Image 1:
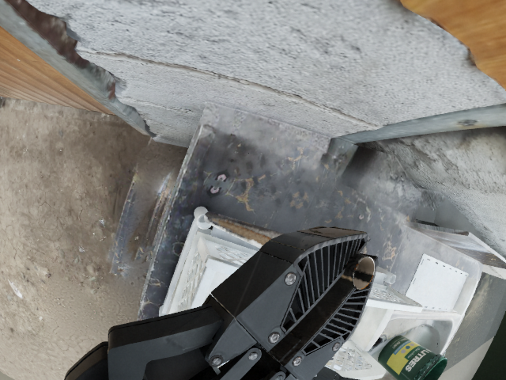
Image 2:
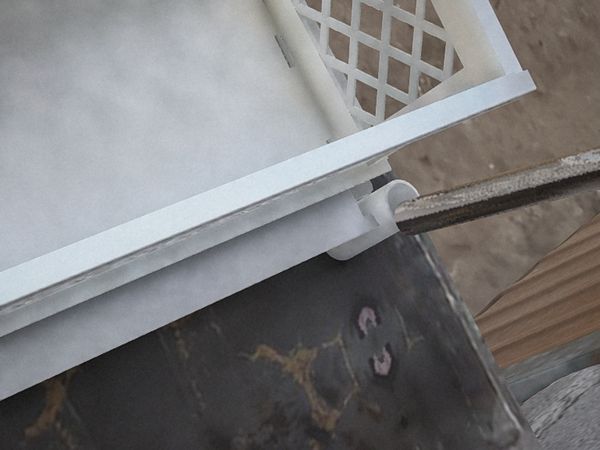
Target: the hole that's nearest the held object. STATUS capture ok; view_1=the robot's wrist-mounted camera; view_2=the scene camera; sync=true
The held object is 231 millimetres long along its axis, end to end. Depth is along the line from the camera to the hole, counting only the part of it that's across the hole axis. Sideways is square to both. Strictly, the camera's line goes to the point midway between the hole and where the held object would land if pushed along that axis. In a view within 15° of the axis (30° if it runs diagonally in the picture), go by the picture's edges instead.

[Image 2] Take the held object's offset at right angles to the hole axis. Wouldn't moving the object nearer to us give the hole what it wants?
No
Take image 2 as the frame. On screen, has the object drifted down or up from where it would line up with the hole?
Down
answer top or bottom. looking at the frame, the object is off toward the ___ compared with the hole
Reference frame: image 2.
bottom
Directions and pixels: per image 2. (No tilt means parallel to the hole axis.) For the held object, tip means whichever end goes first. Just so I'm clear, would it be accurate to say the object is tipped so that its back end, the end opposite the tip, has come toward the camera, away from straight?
Yes
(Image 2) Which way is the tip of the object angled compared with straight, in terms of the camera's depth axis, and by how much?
Away from the camera, 7.9°
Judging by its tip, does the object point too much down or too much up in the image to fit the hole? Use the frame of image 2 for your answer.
up
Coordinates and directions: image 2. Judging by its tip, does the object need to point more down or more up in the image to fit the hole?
down
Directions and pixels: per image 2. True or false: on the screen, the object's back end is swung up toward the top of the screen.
False
